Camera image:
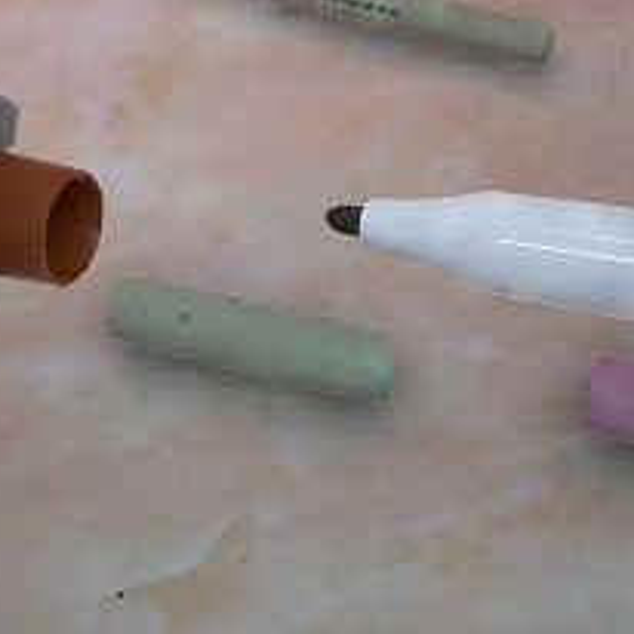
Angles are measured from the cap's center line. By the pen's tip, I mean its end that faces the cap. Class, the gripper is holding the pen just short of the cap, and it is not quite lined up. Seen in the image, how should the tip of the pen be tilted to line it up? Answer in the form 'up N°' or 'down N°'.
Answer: up 2°
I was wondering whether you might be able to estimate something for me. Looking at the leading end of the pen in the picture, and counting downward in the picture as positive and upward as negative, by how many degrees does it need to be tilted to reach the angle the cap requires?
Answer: -2°
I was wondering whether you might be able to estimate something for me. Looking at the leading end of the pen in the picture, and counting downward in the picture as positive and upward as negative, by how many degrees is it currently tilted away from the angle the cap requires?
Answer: +2°
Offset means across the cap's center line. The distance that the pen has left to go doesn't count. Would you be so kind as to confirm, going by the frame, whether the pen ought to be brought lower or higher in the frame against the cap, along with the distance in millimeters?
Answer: Lower, 5 mm
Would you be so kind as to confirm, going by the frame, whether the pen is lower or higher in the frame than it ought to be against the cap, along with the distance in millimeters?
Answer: Higher, 5 mm
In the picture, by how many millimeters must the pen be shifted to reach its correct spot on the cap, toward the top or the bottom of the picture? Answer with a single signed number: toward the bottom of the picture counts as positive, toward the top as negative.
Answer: +5 mm
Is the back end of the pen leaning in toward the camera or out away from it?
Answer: away
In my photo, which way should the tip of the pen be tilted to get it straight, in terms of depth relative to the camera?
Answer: Away from the camera
